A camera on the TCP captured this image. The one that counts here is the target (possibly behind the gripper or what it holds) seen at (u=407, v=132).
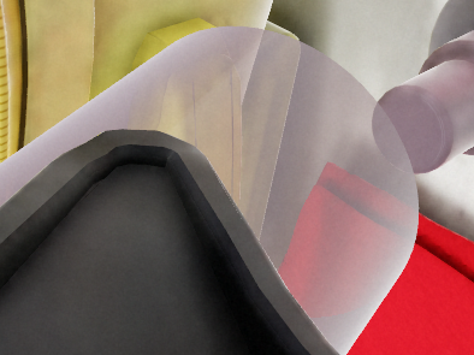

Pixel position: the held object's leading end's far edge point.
[167, 239]

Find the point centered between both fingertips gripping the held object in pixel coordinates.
[26, 342]

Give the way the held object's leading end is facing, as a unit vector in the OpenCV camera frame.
[0.50, -0.54, 0.68]

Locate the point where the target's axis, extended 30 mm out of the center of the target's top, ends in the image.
[301, 191]

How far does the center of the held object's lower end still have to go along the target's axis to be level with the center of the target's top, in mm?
31.6 mm

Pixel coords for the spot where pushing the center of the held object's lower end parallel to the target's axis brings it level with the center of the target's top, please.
[376, 123]

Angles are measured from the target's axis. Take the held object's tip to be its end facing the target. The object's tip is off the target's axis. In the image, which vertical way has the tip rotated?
Up

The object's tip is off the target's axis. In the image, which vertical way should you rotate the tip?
Down

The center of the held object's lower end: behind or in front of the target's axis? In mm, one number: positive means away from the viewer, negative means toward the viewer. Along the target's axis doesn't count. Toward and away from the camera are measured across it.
4.9

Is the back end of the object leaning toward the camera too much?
Yes

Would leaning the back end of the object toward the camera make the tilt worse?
Yes
